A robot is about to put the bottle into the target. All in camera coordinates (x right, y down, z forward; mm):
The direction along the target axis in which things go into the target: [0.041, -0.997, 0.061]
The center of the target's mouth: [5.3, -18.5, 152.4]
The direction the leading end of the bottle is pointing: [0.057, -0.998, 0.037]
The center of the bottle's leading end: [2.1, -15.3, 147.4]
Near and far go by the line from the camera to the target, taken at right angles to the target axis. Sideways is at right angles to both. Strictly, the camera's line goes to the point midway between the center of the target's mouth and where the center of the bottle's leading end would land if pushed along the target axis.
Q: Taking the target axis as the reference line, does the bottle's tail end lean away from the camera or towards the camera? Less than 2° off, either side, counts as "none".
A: none

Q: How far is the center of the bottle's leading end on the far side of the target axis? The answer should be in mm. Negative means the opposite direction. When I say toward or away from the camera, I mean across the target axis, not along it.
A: -4.9

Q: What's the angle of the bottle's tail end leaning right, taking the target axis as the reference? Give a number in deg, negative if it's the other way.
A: -0.9

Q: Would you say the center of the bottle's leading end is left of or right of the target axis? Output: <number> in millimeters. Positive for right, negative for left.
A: -2.9
